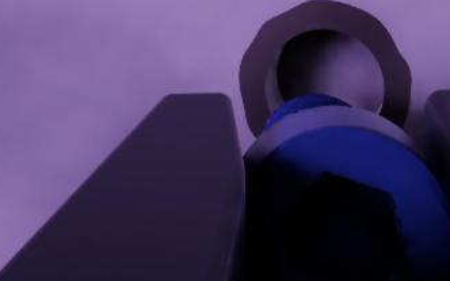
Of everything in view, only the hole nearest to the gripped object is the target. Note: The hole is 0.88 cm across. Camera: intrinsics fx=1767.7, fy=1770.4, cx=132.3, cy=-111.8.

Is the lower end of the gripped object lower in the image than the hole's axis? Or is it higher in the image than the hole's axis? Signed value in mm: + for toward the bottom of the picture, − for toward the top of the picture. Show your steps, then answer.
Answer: Leading end at (315, 149), hole at (324, 88)
Gap along the axis ≈ 4.3 mm
Pushed straight in, it lands at (319, 140)
Its miss has a component of 52.6 px toward the bottom of the picture
Scale that way ≈ 13.55 px/mm
Offset = 52.6 / 13.55 = 3.9 mm
Answer: 3.9
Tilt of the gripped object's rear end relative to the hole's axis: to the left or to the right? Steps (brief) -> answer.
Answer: Leading end at (315, 149)
20 mm back along its center line: (332, 201)
If it were straight, that would be at (291, 195)
The difference has a component of 41.0 px to the right
At about 16.62 px/mm, that's 41.0 / 16.62 = 2.5 mm
Its rear end leans asin(2.5 / 20) = 7° that way, so its leading end points to the left
Answer: right
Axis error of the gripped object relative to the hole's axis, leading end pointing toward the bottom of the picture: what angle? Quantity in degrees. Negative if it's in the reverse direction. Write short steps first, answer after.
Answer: Leading end at (315, 149)
20 mm back along its center line: (332, 201)
If it were straight, that would be at (291, 195)
The difference has a component of 4.7 px toward the bottom of the picture
At about 16.61 px/mm, that's 4.7 / 16.61 = 0.3 mm
Its rear end leans asin(0.3 / 20) = 1° that way, so its leading end points toward the top of the picture
Answer: -1
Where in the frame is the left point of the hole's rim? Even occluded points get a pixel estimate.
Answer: (264, 87)
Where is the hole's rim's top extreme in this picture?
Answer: (324, 28)
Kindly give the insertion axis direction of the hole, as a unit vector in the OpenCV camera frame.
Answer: [0.17, 0.00, 0.98]
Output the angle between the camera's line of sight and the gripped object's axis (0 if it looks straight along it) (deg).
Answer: 9
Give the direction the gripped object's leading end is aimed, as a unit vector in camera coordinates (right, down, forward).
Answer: [0.05, -0.01, 1.00]
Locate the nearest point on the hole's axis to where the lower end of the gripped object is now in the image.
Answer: (320, 94)
